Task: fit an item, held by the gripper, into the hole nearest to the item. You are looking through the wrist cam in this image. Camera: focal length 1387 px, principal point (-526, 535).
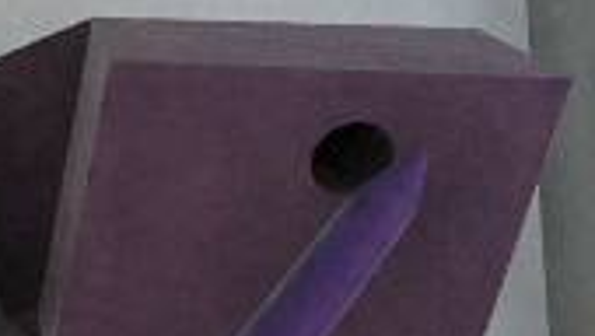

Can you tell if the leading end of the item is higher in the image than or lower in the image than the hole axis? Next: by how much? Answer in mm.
3.2 mm higher

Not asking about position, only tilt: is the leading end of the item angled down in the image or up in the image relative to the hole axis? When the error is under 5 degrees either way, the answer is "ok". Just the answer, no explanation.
up

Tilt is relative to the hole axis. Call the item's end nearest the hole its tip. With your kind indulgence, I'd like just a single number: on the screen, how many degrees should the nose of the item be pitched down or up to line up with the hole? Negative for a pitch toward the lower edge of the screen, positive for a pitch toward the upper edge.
-13.2°

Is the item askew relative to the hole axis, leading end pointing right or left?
right

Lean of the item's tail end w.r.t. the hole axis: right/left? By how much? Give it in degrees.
23.3 degrees left

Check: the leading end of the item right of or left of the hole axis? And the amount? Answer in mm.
3.2 mm right

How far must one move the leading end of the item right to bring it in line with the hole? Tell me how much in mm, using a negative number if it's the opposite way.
-3.2

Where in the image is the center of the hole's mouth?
(351, 158)

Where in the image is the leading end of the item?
(419, 156)

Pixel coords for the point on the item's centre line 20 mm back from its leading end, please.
(358, 237)

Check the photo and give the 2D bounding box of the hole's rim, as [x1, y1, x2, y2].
[310, 122, 394, 194]

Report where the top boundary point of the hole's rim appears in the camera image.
(362, 121)

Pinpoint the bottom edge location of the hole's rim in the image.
(341, 194)

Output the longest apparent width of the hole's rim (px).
87

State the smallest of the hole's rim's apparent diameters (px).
68

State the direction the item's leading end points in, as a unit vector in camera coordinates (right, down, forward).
[0.66, -0.54, 0.52]

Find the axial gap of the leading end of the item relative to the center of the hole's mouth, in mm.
12.4

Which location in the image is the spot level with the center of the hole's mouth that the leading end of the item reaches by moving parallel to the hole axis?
(392, 132)

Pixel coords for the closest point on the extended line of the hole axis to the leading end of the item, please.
(376, 184)

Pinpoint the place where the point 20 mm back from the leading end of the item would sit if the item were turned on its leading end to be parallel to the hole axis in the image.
(473, 203)
